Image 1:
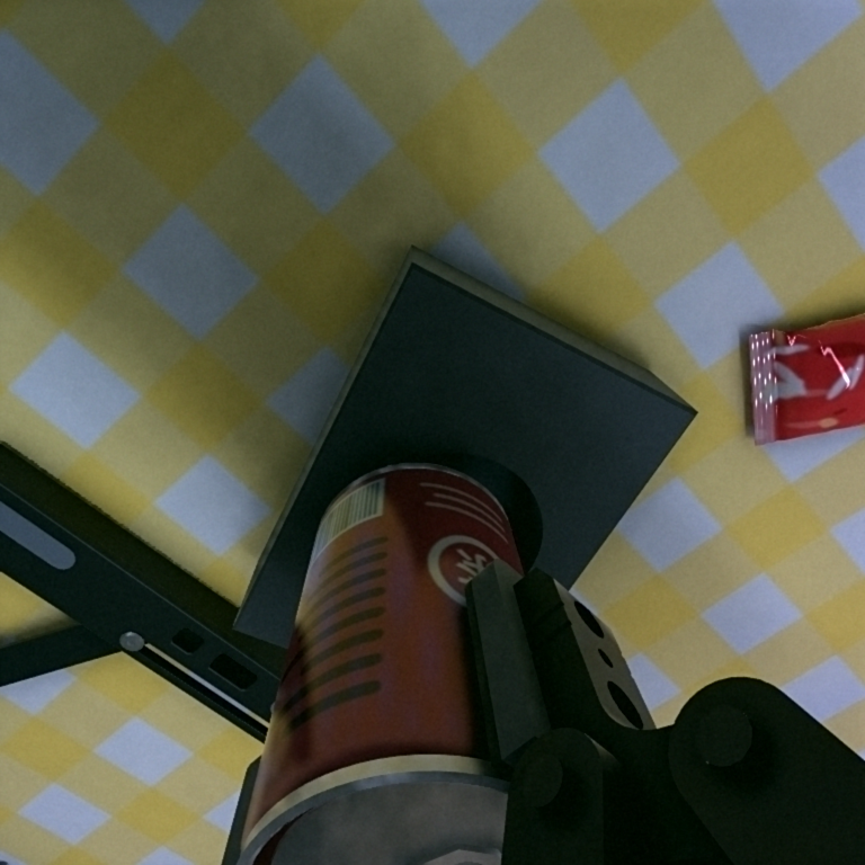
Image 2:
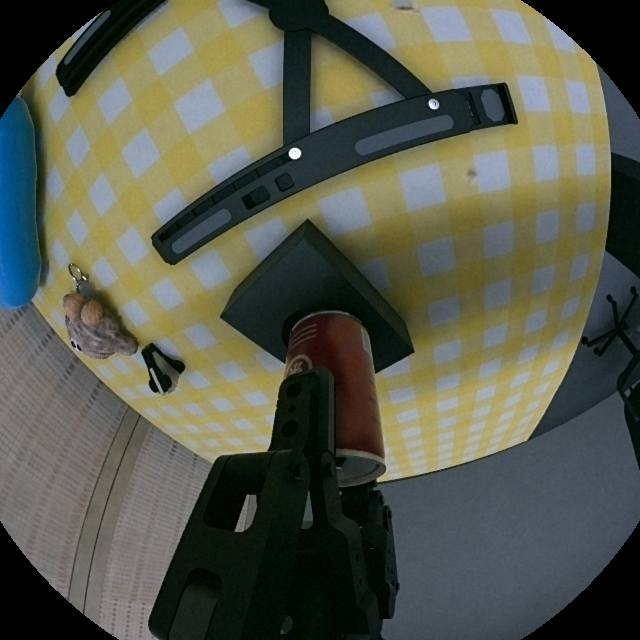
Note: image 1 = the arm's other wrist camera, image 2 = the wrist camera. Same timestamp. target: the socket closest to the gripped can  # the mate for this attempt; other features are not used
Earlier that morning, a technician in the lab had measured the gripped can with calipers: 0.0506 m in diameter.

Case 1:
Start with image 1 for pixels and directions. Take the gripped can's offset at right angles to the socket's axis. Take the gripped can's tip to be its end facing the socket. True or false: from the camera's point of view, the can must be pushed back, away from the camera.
True
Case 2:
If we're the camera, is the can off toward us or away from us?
toward us
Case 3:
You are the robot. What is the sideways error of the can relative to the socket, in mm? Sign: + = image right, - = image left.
-10.2 mm
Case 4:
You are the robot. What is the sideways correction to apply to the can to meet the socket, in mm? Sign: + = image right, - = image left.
+10.2 mm
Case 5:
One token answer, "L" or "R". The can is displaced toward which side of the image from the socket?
L
